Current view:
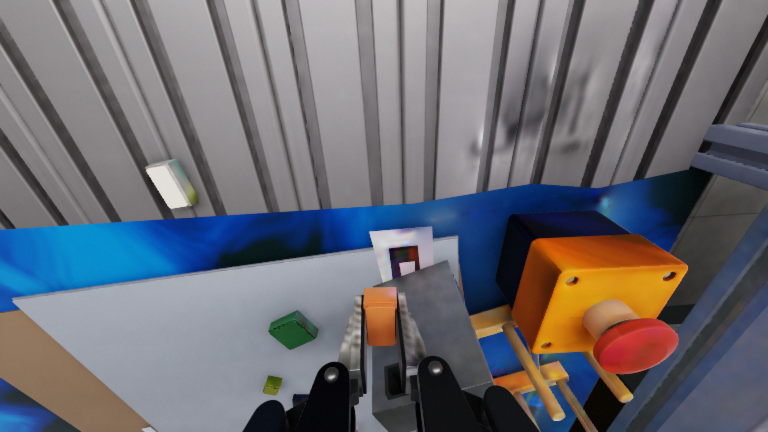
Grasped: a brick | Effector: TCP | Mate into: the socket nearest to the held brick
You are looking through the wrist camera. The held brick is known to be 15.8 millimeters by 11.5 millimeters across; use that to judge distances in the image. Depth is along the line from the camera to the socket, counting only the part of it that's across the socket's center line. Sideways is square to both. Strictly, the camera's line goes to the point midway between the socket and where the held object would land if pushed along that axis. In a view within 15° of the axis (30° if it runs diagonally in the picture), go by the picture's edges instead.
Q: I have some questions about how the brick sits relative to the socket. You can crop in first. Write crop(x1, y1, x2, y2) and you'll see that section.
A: crop(320, 272, 480, 432)
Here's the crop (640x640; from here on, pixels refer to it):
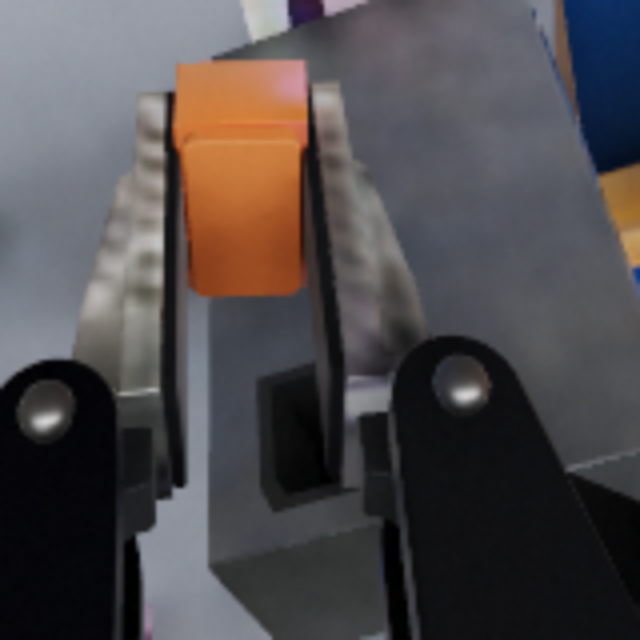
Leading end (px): (246, 262)
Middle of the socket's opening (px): (337, 421)
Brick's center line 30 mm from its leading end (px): (241, 107)
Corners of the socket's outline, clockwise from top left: (270, 386), (395, 349), (412, 461), (275, 498)
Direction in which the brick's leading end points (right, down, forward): [0.02, 0.85, 0.53]
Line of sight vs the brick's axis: 34.4°
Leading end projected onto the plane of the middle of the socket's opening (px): (348, 407)

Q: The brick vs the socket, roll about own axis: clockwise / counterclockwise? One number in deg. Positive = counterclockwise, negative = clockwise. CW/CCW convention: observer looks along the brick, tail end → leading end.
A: -1.4

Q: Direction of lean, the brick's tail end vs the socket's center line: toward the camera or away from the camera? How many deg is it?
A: Toward, 13.6°

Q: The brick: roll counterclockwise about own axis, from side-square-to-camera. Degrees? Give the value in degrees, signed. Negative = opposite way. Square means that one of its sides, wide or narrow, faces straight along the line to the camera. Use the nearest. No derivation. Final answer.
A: -1.4

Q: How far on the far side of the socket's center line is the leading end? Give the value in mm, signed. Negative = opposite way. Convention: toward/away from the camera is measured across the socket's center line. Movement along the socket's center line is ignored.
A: +0.4

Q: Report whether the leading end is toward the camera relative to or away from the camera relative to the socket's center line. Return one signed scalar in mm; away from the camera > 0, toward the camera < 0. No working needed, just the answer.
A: +0.4

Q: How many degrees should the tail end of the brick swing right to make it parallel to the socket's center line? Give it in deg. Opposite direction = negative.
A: -18.7

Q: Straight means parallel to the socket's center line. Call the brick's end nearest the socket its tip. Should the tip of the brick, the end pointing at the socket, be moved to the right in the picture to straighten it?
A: Yes
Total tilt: 23.0°
